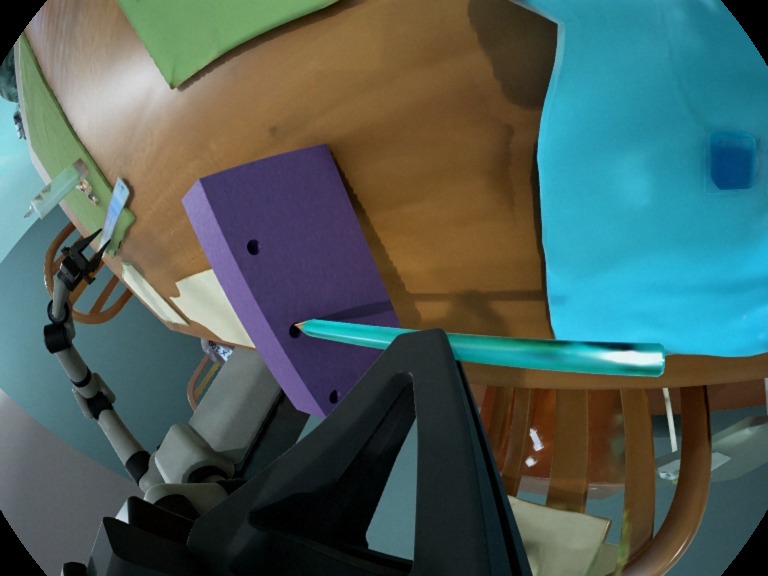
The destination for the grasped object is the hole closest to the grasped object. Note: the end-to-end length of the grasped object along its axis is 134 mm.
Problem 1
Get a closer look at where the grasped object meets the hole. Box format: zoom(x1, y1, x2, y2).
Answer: zoom(240, 280, 340, 380)
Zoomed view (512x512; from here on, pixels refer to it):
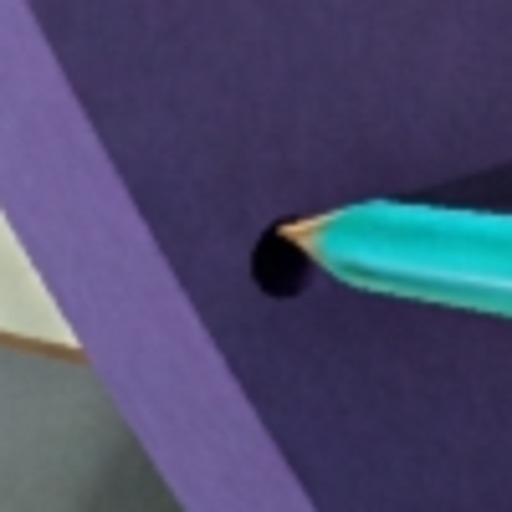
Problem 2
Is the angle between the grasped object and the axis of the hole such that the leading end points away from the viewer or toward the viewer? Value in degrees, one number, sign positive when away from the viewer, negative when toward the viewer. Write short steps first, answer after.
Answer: Leading end at [281, 230]
20 mm back along its center line: [410, 250]
If it were straight, that would be at [425, 231]
The difference has a component of 14.3 px toward the viewer
At about 9.62 px/mm, that's 14.3 / 9.62 = 1.5 mm
Its back end leans asin(1.5 / 20) = 4° that way, so its leading end points away from the viewer
=> 4
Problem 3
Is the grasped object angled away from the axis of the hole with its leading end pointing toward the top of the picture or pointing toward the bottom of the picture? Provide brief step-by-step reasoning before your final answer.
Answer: Leading end at [281, 230]
20 mm back along its center line: [410, 250]
If it were straight, that would be at [425, 231]
The difference has a component of 19.6 px toward the bottom of the picture
At about 12.65 px/mm, that's 19.6 / 12.65 = 1.5 mm
Its back end leans asin(1.5 / 20) = 4° that way, so its leading end points toward the top of the picture
=> Up
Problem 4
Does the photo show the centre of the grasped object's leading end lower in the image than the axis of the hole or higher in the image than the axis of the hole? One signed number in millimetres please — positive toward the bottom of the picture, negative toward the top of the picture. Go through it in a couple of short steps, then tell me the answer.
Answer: Leading end at [281, 230], hole at [288, 257]
Gap along the axis ≈ 1.1 mm
Pushed straight in, it lands at [273, 230]
Its miss has a component of 27.0 px toward the top of the picture
Scale that way ≈ 11.16 px/mm
Offset = 27.0 / 11.16 = 2.4 mm
=> -2.4
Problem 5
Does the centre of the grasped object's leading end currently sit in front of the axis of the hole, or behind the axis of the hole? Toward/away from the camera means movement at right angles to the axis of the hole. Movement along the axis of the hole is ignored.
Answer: In front
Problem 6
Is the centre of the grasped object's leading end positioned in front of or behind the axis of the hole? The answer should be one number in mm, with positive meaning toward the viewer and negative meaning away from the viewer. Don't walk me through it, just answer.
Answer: 1.6
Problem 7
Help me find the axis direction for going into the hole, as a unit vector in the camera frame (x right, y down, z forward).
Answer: [-0.79, 0.08, 0.61]
